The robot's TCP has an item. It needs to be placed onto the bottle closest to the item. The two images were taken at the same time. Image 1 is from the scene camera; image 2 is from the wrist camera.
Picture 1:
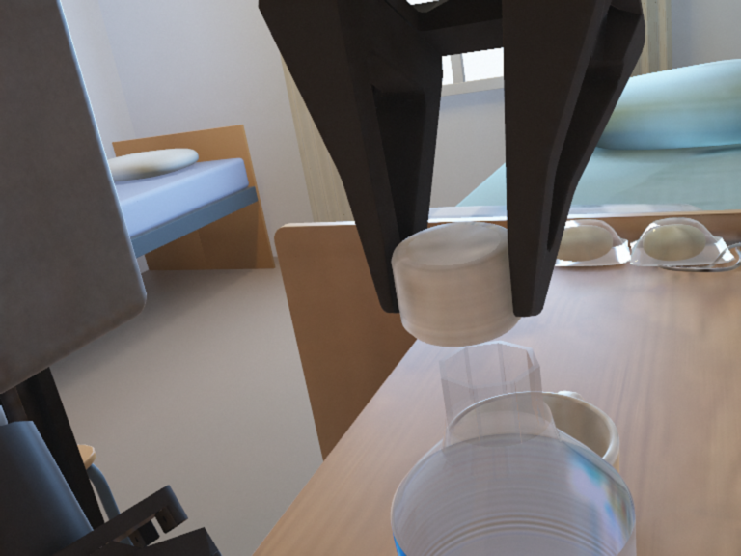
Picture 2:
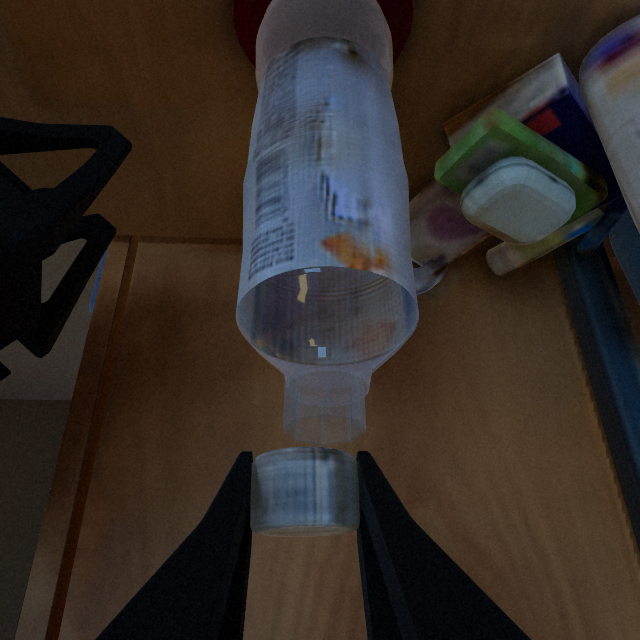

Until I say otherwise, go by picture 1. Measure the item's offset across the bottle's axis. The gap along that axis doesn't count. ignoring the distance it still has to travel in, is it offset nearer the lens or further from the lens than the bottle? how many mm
further from the lens, 6.0 mm
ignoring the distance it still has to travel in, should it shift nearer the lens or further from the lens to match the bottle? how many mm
nearer the lens, 6.0 mm
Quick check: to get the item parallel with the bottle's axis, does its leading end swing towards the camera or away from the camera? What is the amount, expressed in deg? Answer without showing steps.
Towards, 7°
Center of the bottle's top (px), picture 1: (487, 363)
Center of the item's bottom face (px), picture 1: (463, 317)
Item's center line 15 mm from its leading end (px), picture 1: (455, 261)
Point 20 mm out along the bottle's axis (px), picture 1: (477, 283)
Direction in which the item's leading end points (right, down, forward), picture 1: [0.19, 0.88, 0.43]
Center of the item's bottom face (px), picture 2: (304, 457)
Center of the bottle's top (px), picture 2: (324, 430)
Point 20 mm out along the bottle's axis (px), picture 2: (325, 500)
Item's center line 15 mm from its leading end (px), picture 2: (305, 514)
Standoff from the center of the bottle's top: 9.6 mm
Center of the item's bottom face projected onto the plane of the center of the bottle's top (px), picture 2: (304, 424)
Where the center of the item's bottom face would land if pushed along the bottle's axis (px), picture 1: (468, 353)
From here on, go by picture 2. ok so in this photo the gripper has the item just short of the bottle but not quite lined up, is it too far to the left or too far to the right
too far to the left
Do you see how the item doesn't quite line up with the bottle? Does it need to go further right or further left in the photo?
It needs to go further right.
